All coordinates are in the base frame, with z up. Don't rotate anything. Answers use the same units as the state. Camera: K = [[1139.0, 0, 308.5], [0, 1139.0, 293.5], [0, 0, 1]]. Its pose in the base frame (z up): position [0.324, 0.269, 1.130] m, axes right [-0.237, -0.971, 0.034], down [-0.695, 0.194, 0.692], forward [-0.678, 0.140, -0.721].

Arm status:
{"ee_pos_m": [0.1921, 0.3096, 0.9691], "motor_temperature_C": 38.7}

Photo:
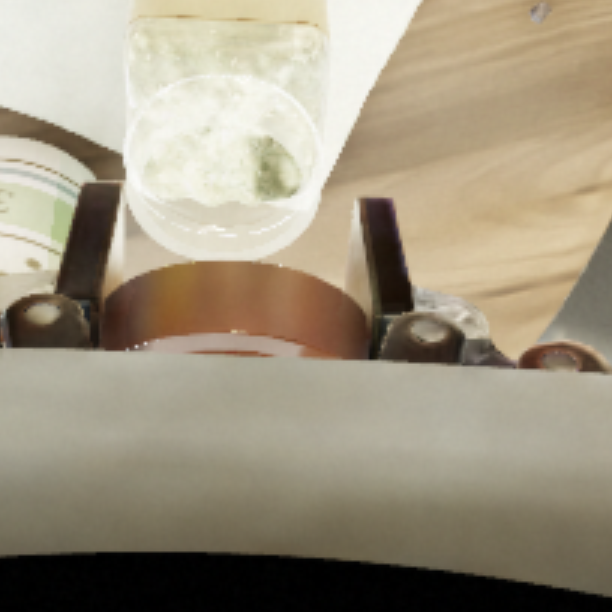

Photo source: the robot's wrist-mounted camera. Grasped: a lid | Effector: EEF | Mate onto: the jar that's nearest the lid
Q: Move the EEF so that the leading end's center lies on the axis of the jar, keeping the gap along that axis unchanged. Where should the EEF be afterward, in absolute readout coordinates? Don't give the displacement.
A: [0.1888, 0.3134, 0.9691]
